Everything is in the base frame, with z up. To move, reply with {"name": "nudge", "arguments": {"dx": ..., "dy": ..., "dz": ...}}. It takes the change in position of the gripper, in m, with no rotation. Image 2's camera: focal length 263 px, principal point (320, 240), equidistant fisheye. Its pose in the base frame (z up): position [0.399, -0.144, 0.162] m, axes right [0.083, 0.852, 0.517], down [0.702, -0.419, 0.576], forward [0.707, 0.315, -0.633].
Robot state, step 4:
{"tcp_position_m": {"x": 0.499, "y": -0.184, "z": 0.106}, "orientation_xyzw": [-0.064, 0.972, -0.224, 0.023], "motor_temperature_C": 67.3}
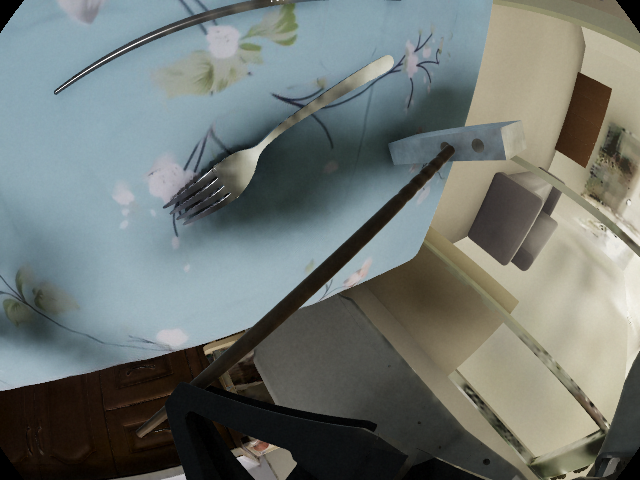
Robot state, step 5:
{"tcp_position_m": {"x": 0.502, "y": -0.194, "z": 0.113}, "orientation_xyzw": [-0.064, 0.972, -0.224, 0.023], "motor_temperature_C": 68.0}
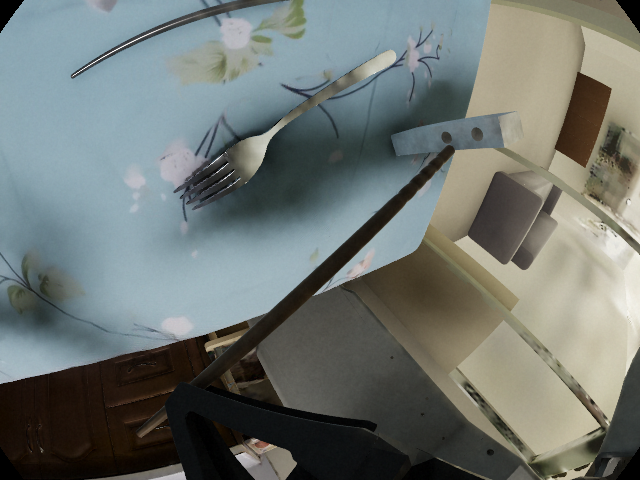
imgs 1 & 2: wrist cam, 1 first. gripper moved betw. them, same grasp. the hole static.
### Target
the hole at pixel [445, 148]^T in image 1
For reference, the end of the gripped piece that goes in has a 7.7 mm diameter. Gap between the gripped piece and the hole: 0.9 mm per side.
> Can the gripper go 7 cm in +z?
{"name": "nudge", "arguments": {"dx": 0.000, "dy": 0.000, "dz": 0.070}}
